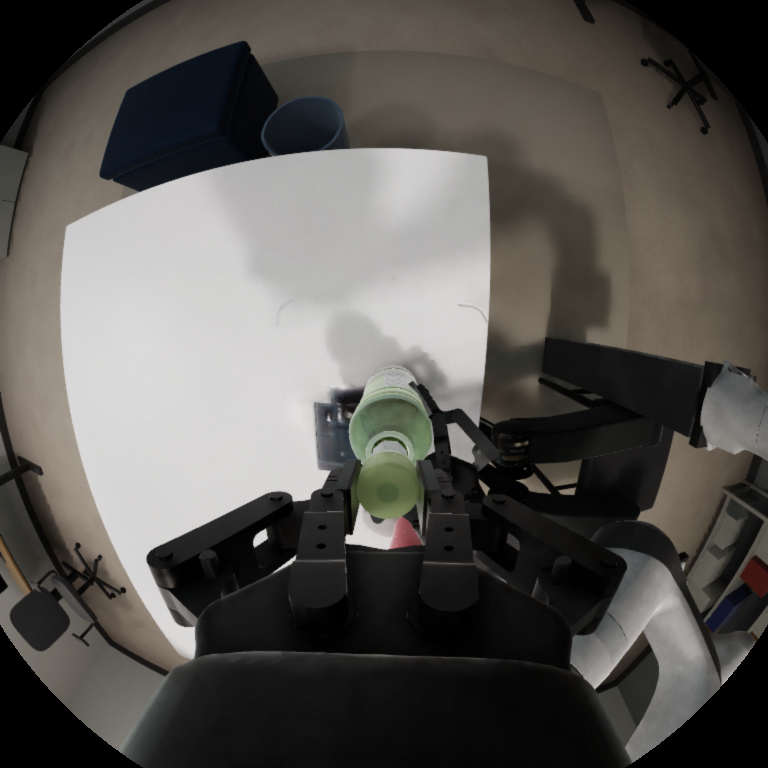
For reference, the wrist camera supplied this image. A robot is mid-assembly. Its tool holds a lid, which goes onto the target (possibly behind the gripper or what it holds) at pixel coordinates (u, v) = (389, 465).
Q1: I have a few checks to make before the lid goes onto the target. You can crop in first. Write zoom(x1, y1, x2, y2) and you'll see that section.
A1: zoom(320, 400, 450, 530)
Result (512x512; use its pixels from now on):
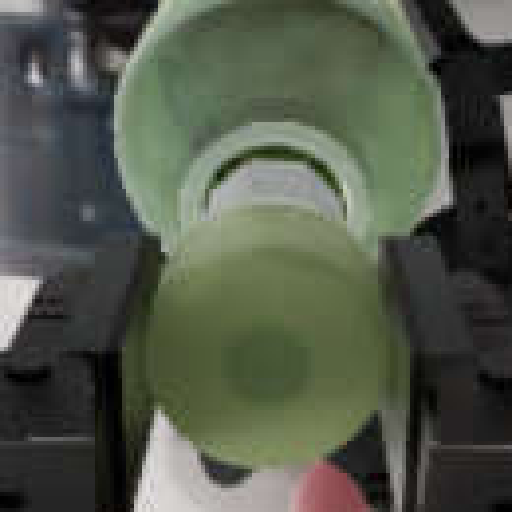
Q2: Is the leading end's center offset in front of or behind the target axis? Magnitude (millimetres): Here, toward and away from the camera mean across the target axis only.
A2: 11.5 mm in front
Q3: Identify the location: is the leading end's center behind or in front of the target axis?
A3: In front
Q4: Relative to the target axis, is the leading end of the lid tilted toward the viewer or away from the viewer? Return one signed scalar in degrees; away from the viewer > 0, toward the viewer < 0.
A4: 8
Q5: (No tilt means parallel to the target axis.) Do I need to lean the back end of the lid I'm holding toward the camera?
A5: No.
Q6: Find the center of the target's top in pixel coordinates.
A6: (272, 259)
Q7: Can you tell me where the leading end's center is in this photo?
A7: (269, 309)
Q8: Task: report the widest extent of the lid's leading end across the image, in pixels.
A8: 227
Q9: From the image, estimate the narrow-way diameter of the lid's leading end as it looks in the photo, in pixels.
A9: 207
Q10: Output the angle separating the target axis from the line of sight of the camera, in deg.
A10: 27
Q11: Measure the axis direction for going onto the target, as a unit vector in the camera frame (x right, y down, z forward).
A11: [0.03, -0.21, 0.98]
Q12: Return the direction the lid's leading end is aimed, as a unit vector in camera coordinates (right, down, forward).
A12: [0.03, -0.07, 1.00]
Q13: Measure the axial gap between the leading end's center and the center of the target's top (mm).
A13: 36.8
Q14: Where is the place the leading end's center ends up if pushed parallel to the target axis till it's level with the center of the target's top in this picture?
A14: (274, 194)
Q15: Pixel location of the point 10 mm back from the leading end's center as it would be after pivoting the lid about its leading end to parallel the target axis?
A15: (267, 349)
